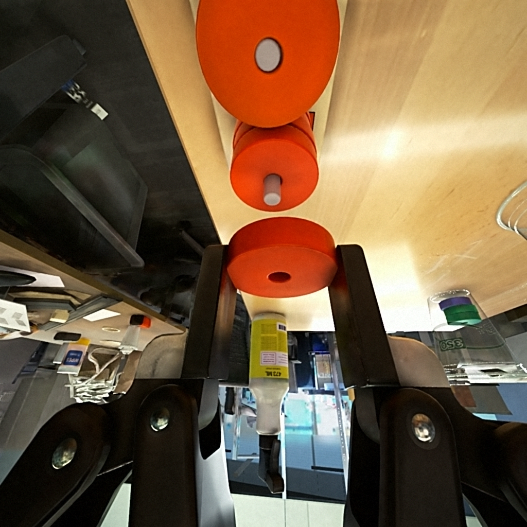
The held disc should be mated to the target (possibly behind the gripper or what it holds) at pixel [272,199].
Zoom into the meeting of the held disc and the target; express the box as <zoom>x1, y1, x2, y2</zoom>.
<zoom>240, 170, 400, 330</zoom>
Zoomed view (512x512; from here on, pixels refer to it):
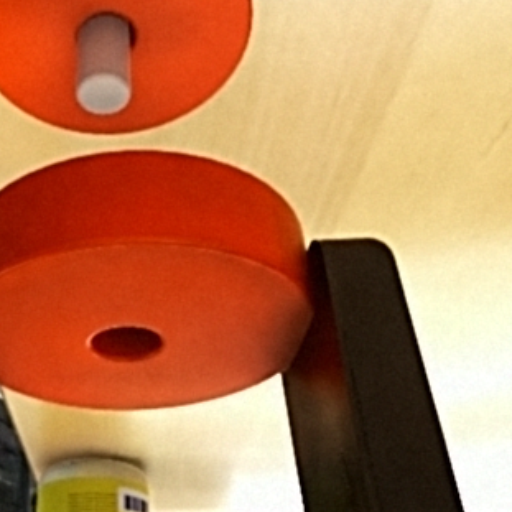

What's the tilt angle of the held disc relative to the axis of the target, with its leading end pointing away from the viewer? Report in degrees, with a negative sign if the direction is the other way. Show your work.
If it were straight, the held disc would be seen about 57° from end-on
It's seen about 56° from end-on
Its rear end leans 57 - 56 = 1° toward the viewer, so its leading end points away from the viewer
Answer: 1

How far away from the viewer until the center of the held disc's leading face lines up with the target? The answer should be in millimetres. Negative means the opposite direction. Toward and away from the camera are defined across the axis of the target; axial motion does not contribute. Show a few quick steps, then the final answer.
Leading end at (130, 262), target at (103, 96)
Gap along the axis ≈ 23.3 mm
Pushed straight on, it lands at (125, 108)
Its miss has a component of 12.9 px away from the viewer
Scale that way ≈ 5.87 px/mm
Offset = 12.9 / 5.87 = 2.2 mm
Answer: -2.2

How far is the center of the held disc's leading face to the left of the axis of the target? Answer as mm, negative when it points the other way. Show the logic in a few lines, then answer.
Leading end at (130, 262), target at (103, 96)
Gap along the axis ≈ 23.3 mm
Pushed straight on, it lands at (125, 108)
Its miss has a component of 22.4 px to the right
Scale that way ≈ 7.98 px/mm
Offset = 22.4 / 7.98 = 2.8 mm
Answer: -2.8
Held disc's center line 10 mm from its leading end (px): (132, 342)
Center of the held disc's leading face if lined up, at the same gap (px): (104, 251)
